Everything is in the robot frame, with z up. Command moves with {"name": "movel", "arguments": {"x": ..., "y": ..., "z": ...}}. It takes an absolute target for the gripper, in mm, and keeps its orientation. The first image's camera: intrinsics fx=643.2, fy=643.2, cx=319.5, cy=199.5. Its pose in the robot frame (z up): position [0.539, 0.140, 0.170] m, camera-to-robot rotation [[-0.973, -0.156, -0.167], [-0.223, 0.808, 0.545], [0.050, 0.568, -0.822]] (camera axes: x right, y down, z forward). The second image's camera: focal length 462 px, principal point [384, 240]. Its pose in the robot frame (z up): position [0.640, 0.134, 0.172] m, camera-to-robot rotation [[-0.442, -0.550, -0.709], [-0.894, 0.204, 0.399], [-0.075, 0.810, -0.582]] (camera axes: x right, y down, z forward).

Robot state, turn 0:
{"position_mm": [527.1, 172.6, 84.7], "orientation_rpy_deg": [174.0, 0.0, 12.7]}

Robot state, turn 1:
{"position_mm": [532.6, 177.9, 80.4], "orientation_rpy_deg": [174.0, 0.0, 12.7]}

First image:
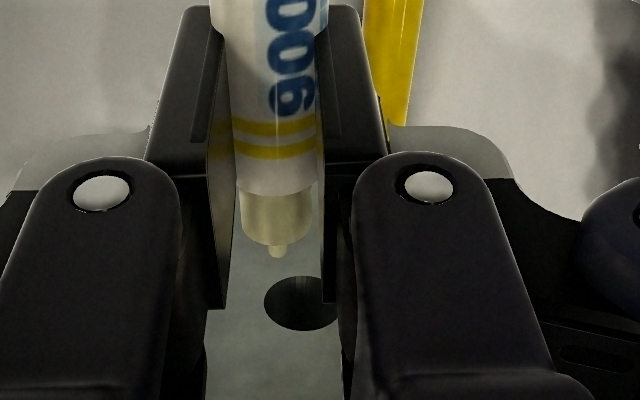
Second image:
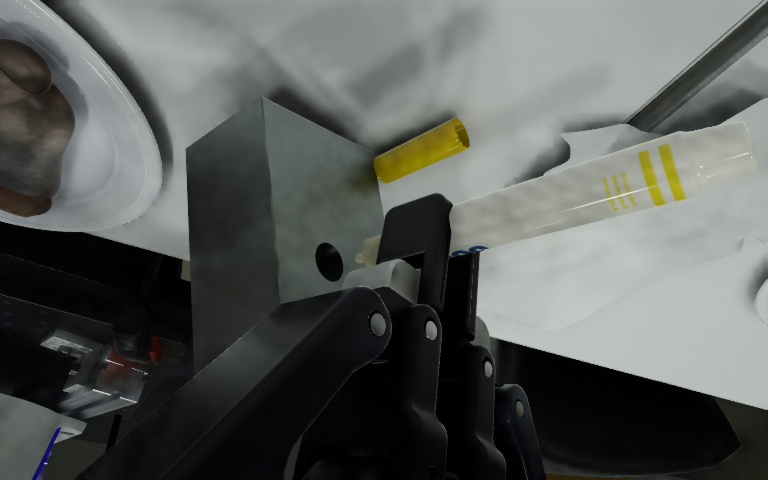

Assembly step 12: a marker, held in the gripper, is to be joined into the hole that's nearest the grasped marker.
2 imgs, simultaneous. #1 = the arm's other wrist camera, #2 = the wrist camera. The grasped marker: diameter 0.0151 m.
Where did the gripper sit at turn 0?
[527.1, 172.6, 84.7]
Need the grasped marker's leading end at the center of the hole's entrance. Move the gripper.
{"name": "movel", "arguments": {"x": 524.1, "y": 195.4, "z": 72.3}}
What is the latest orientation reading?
[174.0, 0.0, 12.7]
